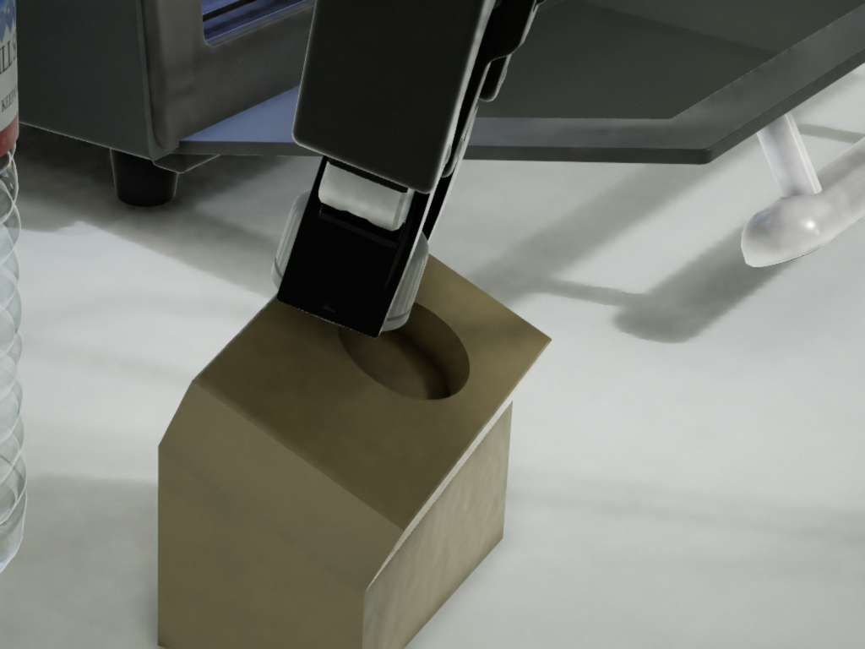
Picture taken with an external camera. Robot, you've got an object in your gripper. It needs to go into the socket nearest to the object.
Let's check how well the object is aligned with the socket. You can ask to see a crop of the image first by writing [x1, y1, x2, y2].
[90, 60, 550, 520]
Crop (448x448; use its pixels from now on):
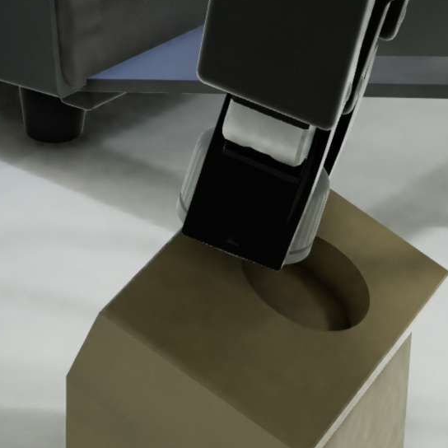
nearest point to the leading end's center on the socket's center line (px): (321, 251)
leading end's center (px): (243, 226)
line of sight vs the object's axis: 63°
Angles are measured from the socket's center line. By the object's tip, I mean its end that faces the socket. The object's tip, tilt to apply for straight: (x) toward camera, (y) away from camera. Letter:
y
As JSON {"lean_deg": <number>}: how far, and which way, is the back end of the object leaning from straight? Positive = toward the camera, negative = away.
{"lean_deg": -13}
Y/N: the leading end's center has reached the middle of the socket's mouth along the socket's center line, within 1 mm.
no
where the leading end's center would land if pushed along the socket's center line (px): (228, 254)
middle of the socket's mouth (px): (305, 277)
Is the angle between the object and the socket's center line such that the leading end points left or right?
right
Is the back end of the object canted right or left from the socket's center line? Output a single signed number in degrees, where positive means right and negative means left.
-9
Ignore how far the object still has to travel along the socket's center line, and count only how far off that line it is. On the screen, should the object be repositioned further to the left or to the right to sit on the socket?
It should be repositioned further to the right.
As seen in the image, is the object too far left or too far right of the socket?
Too far left
